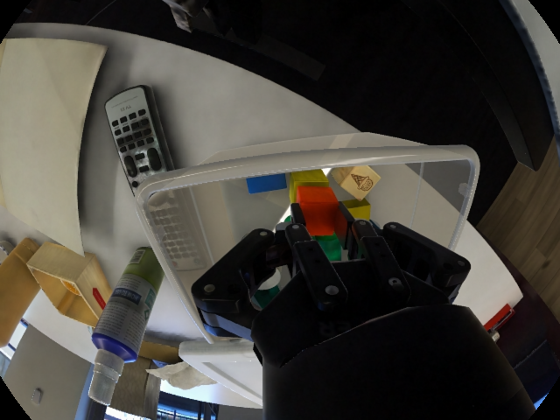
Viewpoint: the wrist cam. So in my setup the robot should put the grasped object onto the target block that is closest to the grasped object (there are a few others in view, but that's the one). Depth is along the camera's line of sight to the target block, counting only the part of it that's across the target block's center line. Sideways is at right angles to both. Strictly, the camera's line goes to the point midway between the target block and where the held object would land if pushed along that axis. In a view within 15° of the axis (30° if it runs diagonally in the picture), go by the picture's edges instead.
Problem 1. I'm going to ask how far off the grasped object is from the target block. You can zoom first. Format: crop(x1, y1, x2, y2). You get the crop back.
crop(270, 170, 370, 270)
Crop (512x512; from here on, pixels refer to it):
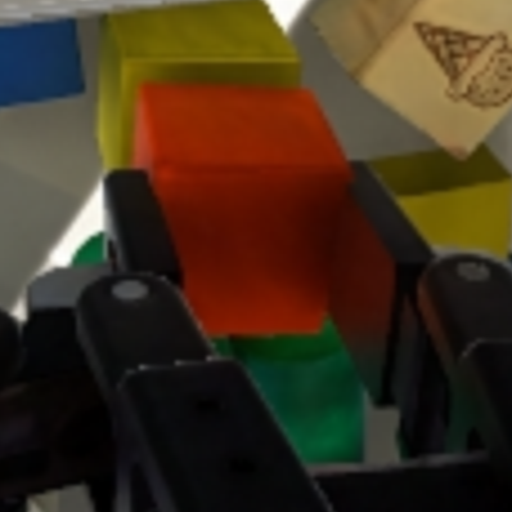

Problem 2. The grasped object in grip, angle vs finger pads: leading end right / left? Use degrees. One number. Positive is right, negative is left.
-1

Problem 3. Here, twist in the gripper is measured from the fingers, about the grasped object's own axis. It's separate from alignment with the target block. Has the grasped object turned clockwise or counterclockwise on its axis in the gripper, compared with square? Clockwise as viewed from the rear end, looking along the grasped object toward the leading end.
clockwise

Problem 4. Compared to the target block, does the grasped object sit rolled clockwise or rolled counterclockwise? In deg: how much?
2° clockwise

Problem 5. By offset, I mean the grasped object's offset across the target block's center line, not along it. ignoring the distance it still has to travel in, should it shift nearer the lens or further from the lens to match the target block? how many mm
nearer the lens, 2.2 mm

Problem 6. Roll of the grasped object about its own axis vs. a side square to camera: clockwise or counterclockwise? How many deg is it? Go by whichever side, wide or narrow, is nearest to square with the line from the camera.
24° clockwise

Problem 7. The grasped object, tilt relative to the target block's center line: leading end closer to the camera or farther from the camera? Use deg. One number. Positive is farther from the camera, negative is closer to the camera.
0
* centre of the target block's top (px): (209, 140)
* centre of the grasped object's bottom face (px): (216, 163)
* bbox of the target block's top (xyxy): [115, 58, 306, 219]
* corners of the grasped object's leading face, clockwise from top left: (137, 79), (313, 84), (286, 239), (123, 239)
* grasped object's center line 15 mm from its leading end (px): (234, 210)
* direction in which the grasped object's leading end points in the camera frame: [-0.06, -0.52, 0.85]
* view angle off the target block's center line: 30°
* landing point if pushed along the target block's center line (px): (211, 152)
